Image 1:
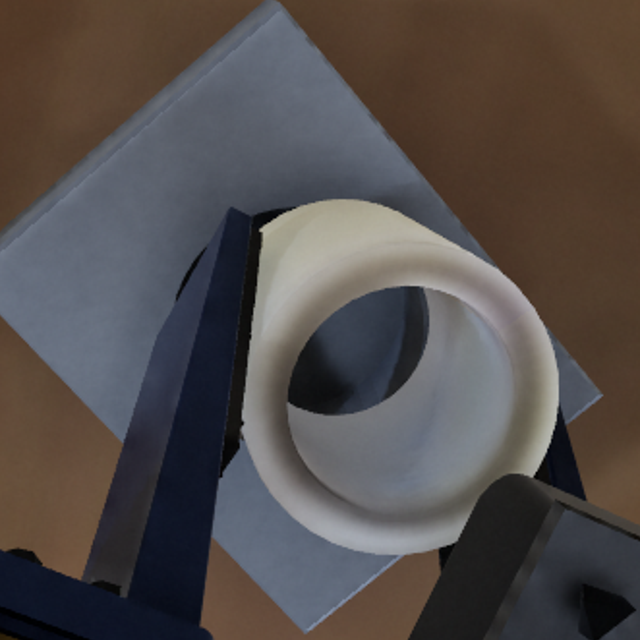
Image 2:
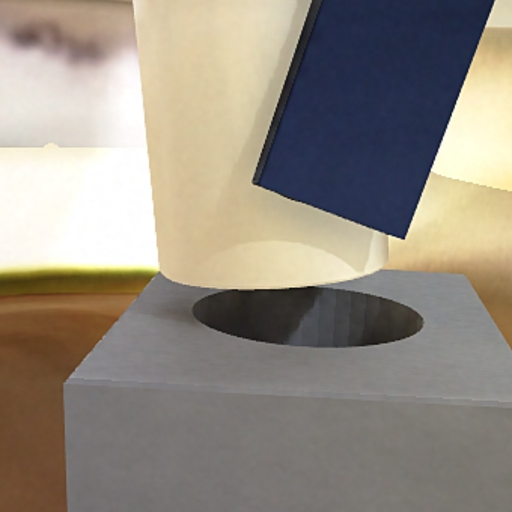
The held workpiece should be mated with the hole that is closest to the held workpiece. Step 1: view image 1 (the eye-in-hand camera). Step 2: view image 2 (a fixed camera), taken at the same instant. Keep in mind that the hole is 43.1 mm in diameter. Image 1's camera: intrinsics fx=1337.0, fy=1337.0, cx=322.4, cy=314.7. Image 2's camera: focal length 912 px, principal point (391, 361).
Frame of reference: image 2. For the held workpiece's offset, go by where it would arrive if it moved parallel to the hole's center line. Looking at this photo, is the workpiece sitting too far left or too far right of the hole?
It's sitting too far left.

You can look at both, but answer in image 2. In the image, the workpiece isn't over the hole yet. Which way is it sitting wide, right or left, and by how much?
Left, 6.7 mm

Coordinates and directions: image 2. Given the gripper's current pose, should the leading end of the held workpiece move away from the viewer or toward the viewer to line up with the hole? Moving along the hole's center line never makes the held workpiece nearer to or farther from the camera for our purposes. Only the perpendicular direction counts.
Toward

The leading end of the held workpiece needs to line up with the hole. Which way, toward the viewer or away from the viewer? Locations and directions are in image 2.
Toward

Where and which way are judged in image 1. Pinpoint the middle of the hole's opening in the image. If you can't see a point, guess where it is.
(298, 331)

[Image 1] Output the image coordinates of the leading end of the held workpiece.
(339, 325)

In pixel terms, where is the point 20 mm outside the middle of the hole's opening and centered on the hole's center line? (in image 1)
(306, 365)

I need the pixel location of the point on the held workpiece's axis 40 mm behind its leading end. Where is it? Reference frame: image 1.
(392, 387)

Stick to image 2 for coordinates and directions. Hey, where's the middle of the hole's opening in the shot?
(309, 313)

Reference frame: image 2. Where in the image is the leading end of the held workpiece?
(275, 266)

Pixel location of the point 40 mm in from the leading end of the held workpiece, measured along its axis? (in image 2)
(261, 38)

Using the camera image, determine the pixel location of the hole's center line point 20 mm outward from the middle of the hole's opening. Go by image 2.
(315, 206)

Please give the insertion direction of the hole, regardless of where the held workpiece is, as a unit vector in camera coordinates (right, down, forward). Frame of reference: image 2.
[-0.08, 0.95, 0.30]

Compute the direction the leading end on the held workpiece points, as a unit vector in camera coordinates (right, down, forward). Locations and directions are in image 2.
[0.02, 0.96, 0.29]

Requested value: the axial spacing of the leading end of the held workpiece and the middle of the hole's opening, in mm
8.2 mm

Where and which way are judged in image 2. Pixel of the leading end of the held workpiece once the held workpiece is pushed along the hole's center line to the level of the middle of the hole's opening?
(273, 308)

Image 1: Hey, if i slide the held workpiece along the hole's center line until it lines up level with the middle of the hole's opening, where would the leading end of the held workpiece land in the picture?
(334, 313)
